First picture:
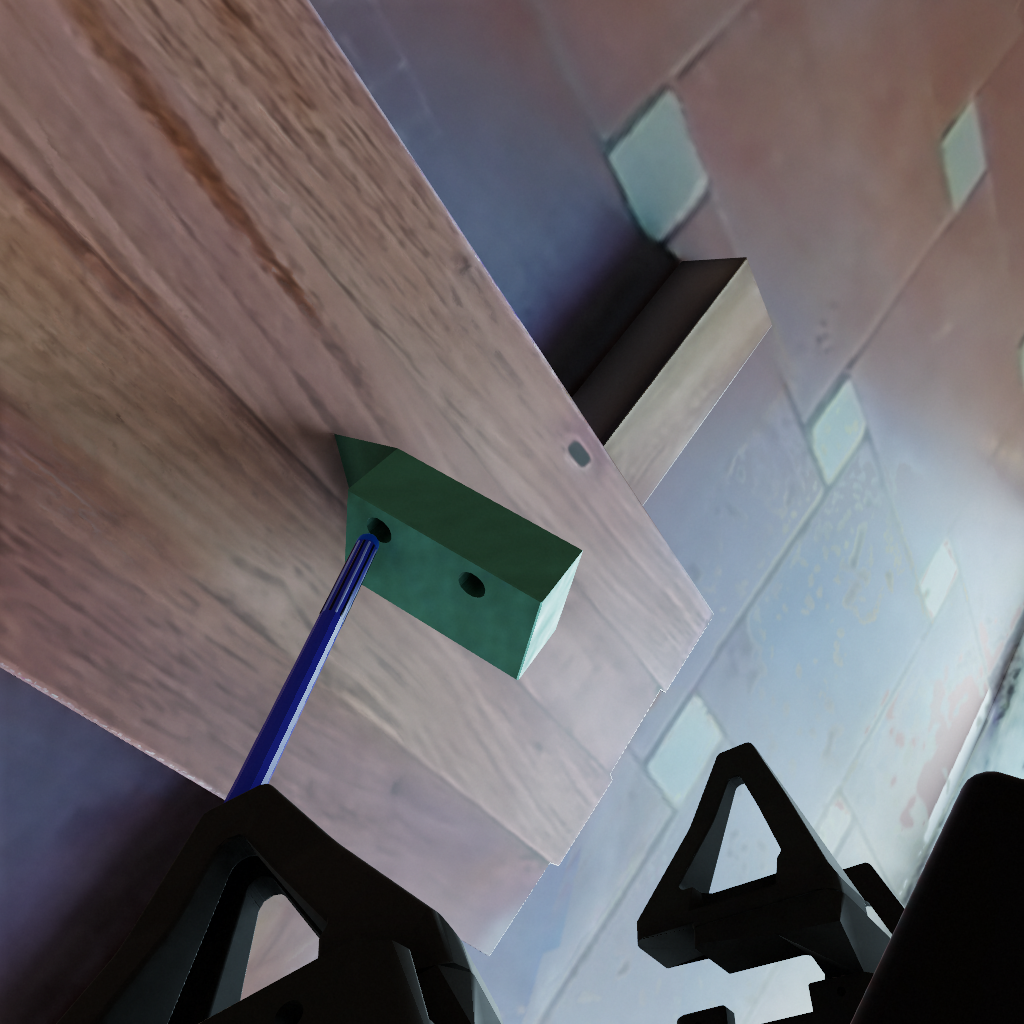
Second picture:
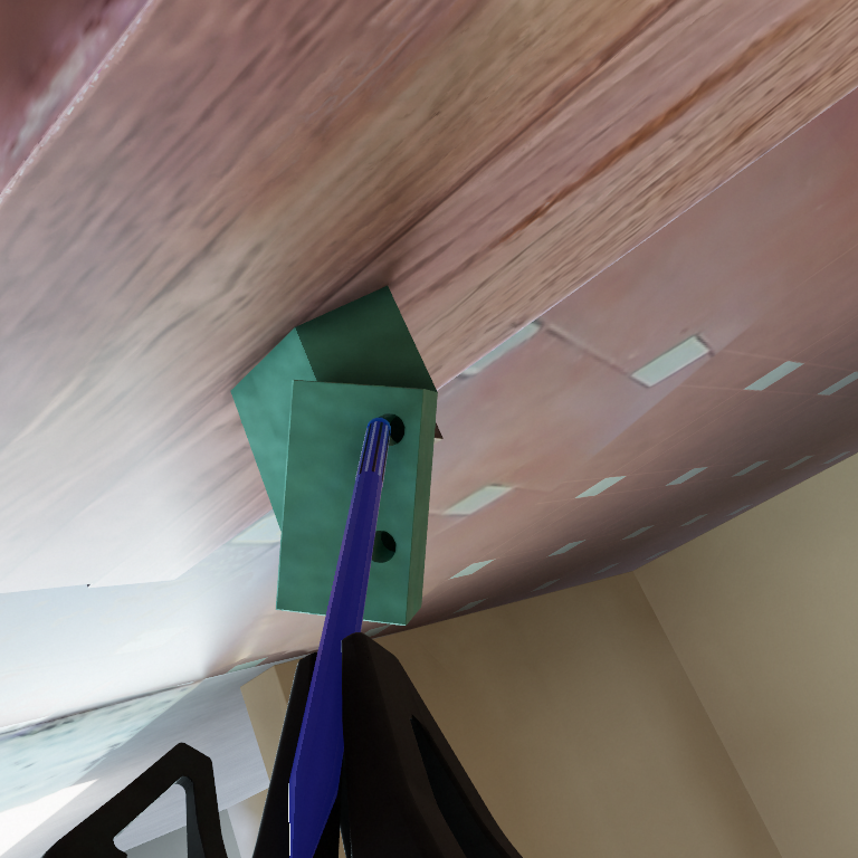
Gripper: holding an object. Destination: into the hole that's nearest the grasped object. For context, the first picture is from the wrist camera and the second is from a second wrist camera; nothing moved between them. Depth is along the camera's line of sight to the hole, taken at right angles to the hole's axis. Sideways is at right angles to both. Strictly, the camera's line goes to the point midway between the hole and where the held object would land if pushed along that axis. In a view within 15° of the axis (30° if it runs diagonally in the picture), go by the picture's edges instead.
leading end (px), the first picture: (369, 540)
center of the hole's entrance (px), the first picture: (378, 530)
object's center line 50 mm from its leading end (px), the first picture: (314, 653)
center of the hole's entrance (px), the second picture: (389, 429)
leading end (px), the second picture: (379, 426)
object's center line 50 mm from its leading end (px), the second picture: (364, 508)
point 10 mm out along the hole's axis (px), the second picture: (380, 429)
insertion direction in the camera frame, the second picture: [0.17, 0.00, 0.99]
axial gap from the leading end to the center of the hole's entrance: 3.4 mm
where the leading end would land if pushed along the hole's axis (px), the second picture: (382, 426)
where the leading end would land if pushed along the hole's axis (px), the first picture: (376, 533)

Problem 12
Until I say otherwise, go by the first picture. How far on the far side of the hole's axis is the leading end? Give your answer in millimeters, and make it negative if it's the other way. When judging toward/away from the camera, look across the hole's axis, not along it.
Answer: 2.2

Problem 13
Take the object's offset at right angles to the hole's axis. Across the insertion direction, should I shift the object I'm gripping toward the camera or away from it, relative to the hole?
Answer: I should shift it toward the camera.

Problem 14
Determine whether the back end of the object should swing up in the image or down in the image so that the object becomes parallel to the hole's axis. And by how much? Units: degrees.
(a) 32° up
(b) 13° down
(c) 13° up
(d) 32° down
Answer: c

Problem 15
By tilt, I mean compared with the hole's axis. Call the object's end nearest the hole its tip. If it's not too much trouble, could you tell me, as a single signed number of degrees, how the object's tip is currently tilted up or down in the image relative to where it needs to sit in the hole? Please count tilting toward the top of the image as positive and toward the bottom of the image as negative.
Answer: +13°

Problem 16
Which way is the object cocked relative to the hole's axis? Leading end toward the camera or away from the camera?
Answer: away

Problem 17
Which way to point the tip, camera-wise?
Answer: Toward the camera.
